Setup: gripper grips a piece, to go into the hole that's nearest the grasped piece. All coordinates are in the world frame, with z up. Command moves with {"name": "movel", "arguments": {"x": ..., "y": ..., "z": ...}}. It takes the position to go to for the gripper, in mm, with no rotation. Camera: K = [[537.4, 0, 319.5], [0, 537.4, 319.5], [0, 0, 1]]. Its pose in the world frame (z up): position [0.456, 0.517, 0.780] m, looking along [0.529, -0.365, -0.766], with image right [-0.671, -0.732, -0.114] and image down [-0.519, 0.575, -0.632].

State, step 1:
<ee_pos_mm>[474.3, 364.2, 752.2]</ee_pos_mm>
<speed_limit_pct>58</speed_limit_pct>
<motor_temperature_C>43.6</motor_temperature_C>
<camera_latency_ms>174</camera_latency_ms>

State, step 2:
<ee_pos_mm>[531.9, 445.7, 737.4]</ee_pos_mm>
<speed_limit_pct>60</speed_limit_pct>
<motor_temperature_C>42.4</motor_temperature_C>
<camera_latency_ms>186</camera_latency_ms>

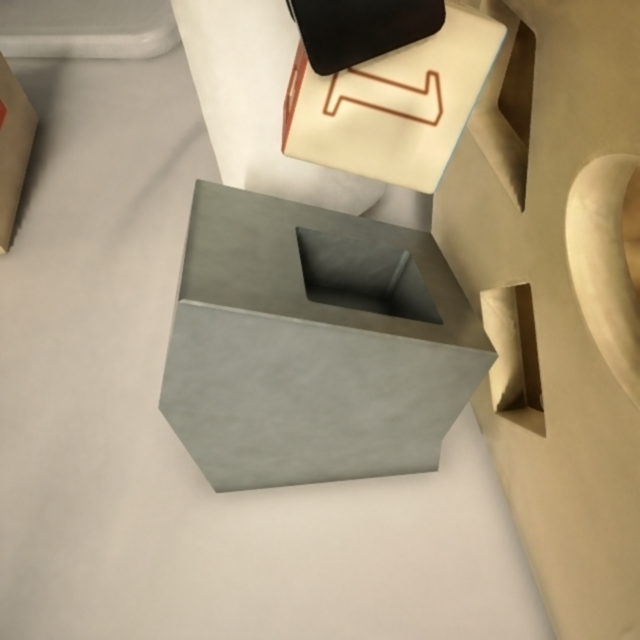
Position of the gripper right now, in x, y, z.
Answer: [531.9, 445.7, 737.4]
